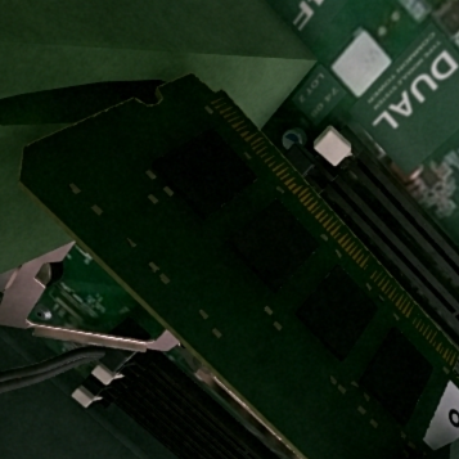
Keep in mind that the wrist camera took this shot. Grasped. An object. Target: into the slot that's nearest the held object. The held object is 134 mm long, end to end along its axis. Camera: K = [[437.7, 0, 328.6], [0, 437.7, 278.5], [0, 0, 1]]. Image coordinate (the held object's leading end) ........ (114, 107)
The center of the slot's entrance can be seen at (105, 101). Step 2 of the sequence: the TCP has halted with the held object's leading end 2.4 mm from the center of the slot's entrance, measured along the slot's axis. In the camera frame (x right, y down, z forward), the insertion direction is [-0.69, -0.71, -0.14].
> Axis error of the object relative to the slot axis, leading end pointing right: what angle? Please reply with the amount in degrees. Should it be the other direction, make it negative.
1

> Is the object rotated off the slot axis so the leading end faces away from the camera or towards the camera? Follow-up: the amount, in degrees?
towards, 1°

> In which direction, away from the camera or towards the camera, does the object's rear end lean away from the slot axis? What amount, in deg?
away, 1°

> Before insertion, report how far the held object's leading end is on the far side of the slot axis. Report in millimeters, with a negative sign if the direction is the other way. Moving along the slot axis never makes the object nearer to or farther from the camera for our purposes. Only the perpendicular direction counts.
-2.5

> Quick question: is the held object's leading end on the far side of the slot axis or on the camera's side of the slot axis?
camera's side

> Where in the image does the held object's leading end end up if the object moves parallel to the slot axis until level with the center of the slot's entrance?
(100, 93)

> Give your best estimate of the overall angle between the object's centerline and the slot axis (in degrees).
1°
